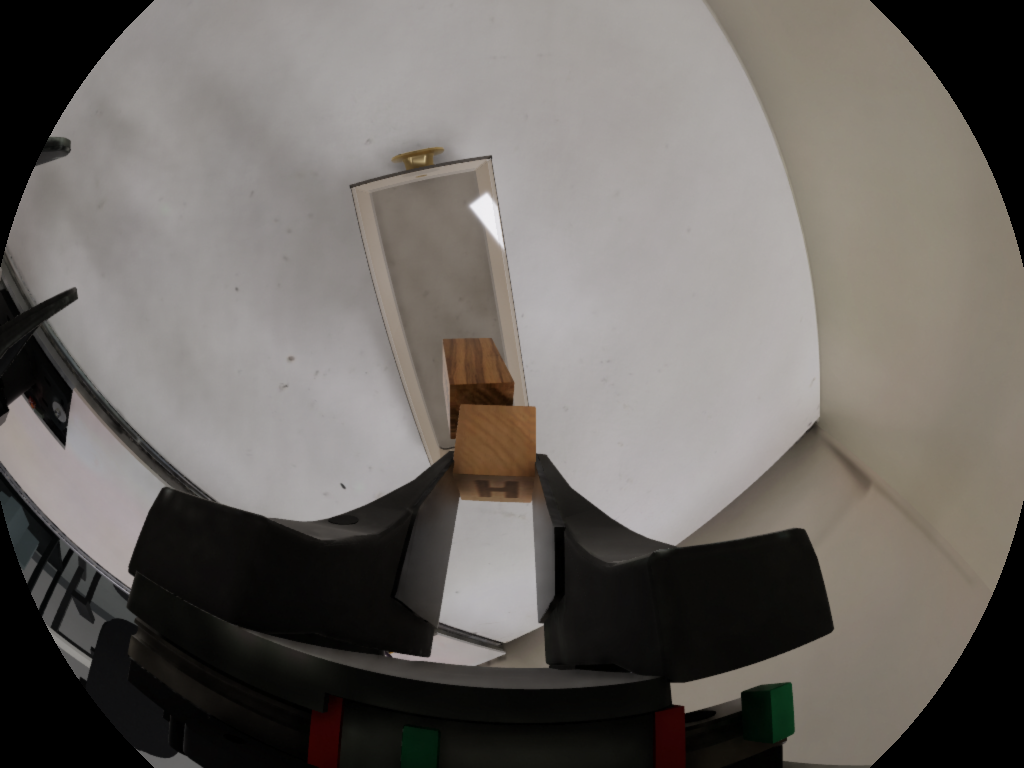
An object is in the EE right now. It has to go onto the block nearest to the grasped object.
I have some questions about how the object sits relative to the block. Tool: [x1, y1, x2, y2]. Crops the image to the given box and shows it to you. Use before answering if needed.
[420, 350, 600, 530]
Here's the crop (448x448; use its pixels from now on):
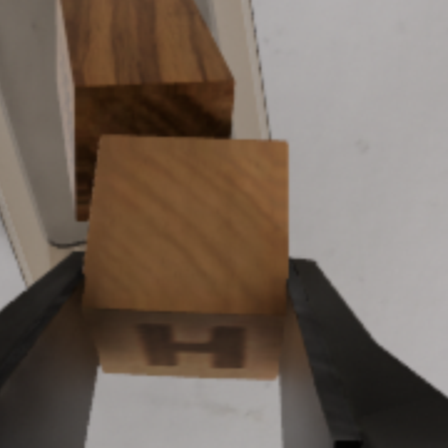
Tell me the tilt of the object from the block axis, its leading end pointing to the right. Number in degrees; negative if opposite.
+19
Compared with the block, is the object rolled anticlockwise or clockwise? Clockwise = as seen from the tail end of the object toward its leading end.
Anticlockwise
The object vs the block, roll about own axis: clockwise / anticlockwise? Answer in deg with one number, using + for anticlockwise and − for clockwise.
+7
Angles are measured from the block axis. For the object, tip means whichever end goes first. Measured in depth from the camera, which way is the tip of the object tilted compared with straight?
Toward the camera
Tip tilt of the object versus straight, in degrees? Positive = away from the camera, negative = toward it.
-23°
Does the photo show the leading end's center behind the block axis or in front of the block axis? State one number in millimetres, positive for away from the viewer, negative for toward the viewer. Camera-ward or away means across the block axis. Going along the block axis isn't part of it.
-1.2
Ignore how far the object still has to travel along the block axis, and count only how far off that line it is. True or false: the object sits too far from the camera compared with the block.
False
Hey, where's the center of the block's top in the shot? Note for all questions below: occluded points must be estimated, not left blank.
(153, 154)
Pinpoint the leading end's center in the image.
(196, 184)
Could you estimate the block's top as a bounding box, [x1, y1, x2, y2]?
[73, 79, 237, 223]
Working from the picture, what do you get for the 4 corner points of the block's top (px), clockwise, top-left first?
(73, 85), (237, 79), (225, 214), (74, 223)
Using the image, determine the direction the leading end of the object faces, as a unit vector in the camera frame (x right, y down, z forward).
[0.03, -0.80, 0.60]
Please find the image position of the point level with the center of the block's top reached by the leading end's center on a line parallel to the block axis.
(180, 139)
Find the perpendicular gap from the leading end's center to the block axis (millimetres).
5.6 mm
